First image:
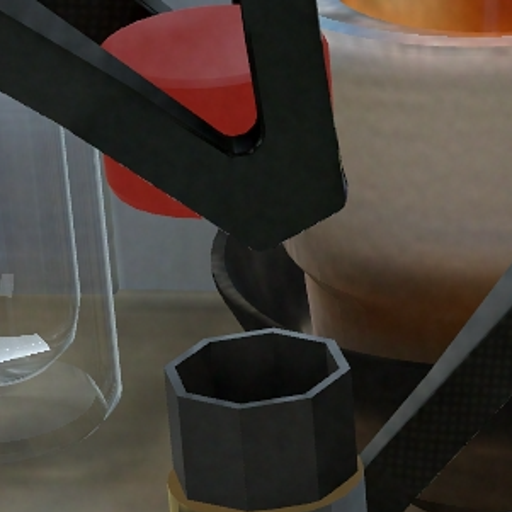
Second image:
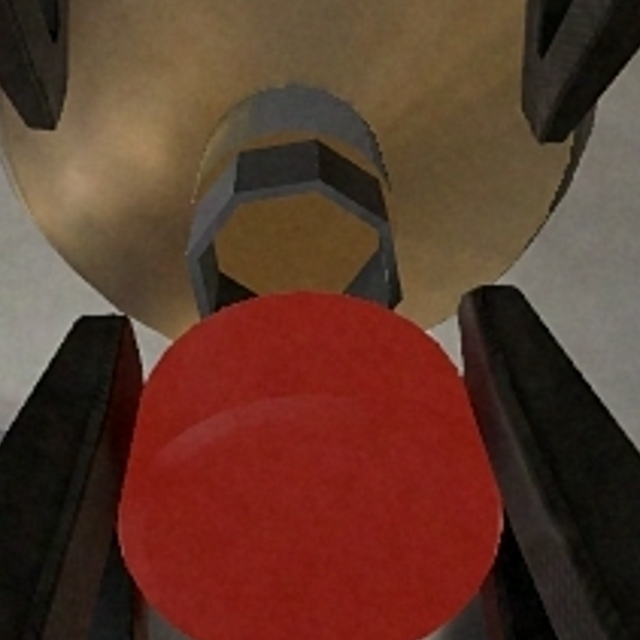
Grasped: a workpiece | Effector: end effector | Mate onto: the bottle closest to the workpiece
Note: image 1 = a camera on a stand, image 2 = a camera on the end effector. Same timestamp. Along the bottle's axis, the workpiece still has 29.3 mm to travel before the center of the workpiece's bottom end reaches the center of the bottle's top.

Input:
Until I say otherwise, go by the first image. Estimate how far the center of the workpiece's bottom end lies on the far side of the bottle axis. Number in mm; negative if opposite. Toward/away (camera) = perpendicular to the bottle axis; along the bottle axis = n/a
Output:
0
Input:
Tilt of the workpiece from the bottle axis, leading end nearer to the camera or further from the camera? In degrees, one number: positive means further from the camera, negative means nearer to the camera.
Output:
1
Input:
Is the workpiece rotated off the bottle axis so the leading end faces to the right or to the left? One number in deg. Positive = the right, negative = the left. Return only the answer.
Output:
0
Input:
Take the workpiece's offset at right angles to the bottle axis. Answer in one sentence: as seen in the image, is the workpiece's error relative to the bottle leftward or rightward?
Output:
Its error is leftward.
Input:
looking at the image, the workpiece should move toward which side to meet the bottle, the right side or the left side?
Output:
the right side
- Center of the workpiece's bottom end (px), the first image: [222, 177]
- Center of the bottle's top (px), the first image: [256, 367]
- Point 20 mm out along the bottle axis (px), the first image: [245, 237]
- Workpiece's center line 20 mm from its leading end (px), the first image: [209, 41]
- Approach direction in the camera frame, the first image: [0.07, 0.91, 0.42]
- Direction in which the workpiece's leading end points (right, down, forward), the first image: [0.08, 0.90, 0.42]
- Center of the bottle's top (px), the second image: [295, 279]
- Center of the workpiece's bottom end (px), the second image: [304, 424]
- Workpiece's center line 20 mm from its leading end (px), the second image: [312, 549]
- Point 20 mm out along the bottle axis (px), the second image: [298, 358]
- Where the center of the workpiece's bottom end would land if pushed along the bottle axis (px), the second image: [298, 297]
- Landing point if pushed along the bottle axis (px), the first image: [238, 370]
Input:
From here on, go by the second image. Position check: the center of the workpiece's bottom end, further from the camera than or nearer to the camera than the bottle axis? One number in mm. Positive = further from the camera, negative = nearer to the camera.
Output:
3
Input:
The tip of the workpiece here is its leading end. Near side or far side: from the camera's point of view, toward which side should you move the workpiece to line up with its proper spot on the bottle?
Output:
Near side
